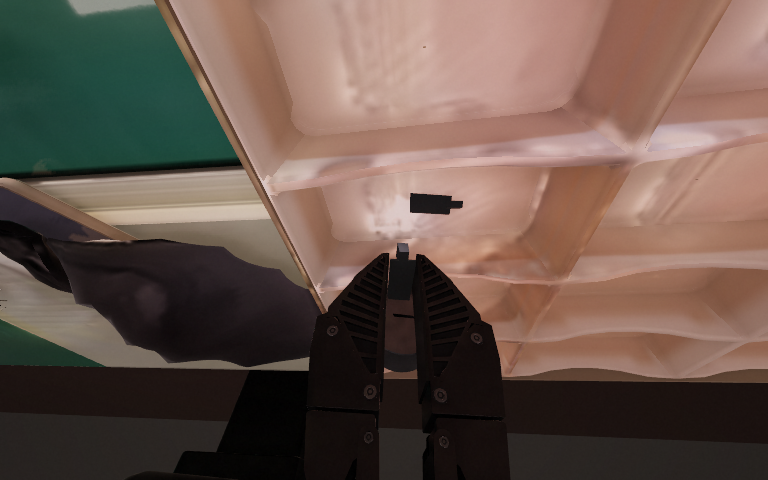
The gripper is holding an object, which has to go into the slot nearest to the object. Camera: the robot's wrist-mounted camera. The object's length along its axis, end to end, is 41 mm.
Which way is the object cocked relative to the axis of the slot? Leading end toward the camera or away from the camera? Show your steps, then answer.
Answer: If it were straight, the object would be seen about 33° from end-on
It's seen about 45° from end-on
Its rear end leans 45 - 33 = 12° away from the camera, so its leading end points toward the camera
Final answer: toward

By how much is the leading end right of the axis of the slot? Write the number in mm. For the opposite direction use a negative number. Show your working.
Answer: Leading end at (398, 300), slot at (403, 316)
Gap along the axis ≈ 24.4 mm
Pushed straight in, it lands at (395, 320)
Its miss has a component of 7.3 px left
Scale that way ≈ 1.46 px/mm
Offset = 7.3 / 1.46 = 5.0 mm
Final answer: -5.0

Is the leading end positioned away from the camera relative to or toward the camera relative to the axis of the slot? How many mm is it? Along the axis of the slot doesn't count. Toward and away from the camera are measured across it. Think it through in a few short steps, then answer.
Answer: Leading end at (398, 300), slot at (403, 316)
Gap along the axis ≈ 24.4 mm
Pushed straight in, it lands at (395, 320)
Its miss has a component of 5.4 px toward the camera
Scale that way ≈ 1.31 px/mm
Offset = 5.4 / 1.31 = 4.1 mm
Final answer: toward, 4.1 mm

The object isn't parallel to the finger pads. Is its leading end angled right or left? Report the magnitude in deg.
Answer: left, 1 degree
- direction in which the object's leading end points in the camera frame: [-0.05, 0.84, 0.53]
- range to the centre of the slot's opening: 18.3 cm
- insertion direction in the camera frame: [-0.04, 0.72, 0.69]
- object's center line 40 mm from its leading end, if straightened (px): (404, 256)
